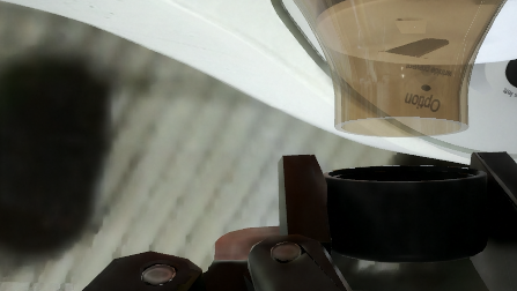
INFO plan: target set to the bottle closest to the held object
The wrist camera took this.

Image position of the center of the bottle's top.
(401,128)

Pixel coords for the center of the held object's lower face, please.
(402,172)

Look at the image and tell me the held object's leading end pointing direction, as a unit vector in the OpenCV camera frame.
[-0.03, -1.00, -0.06]

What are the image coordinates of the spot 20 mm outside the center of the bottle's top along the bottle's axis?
(399,230)

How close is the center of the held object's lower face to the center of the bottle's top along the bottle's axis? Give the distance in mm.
10.0 mm

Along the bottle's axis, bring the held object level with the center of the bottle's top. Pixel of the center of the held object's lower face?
(403,119)

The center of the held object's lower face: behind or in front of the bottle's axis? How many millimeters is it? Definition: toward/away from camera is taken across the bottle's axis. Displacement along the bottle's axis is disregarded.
in front, 11.0 mm

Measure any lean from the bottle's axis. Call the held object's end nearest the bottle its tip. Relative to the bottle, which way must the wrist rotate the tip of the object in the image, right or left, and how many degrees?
Right, 1.7 degrees

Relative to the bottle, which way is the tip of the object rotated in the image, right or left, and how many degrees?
Left, 1.7 degrees

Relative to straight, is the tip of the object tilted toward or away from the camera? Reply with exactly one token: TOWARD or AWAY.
TOWARD

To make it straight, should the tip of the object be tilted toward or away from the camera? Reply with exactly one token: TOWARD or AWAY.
AWAY

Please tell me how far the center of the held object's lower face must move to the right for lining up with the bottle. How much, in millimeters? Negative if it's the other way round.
-0.4
